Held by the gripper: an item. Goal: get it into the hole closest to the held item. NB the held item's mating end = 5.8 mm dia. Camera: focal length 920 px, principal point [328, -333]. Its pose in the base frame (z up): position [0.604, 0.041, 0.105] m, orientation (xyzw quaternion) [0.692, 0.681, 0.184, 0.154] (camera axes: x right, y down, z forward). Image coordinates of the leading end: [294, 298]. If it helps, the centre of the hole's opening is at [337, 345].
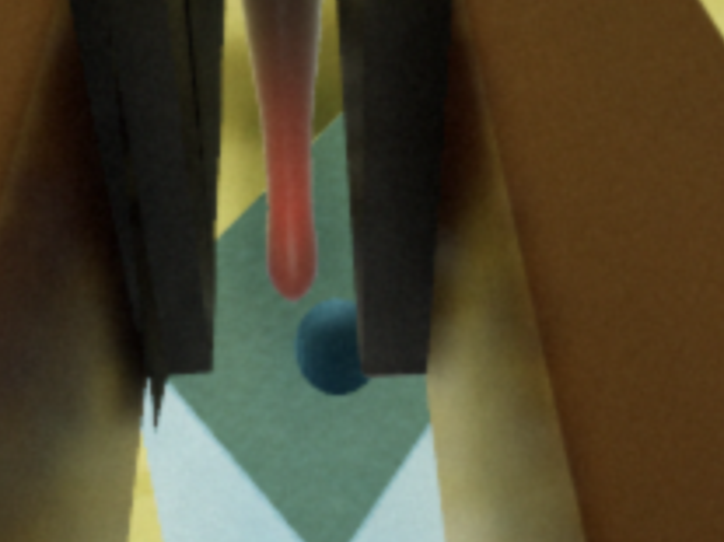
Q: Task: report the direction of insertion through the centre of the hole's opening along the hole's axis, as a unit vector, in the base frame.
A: [1.00, 0.00, 0.00]
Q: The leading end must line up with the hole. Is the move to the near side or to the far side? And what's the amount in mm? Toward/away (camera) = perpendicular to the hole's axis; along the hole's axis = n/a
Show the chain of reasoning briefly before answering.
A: Leading end at [294, 298], hole at [337, 345]
Gap along the axis ≈ 2.2 mm
Pushed straight in, it lands at [294, 310]
Its miss has a component of 36.6 px to the far side
Scale that way ≈ 9.71 px/mm
Offset = 36.6 / 9.71 = 3.8 mm
=> near side, 3.8 mm
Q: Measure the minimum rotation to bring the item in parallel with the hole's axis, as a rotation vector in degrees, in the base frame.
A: [0, -1, 0]
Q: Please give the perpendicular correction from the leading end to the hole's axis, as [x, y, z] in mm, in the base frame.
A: [0.0, 4.8, 3.8]
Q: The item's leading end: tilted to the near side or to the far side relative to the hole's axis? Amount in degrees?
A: far side, 1°
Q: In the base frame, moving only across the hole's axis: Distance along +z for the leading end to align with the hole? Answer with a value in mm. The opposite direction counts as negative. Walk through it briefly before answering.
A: Move right ≈ 4.8 mm, along [0.00, 1.00, 0.01]
Move to the far side ≈ -3.8 mm, along [0.00, 0.01, -1.00]
z: 4.8 × 0.01 + -3.8 × -1.0 = 3.8 mm
=> 3.8
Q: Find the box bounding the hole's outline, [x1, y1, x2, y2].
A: [294, 299, 380, 395]
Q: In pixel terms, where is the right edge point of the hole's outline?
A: [381, 343]
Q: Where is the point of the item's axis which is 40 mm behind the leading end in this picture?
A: [283, 61]
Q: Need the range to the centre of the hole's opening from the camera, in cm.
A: 12.7 cm
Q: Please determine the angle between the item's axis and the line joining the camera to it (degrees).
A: 27°
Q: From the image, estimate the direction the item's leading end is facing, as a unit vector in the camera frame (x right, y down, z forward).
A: [0.01, 0.88, 0.48]
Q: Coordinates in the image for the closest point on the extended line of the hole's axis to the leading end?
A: [337, 333]
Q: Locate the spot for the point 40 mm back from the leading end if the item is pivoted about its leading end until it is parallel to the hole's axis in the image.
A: [284, 56]
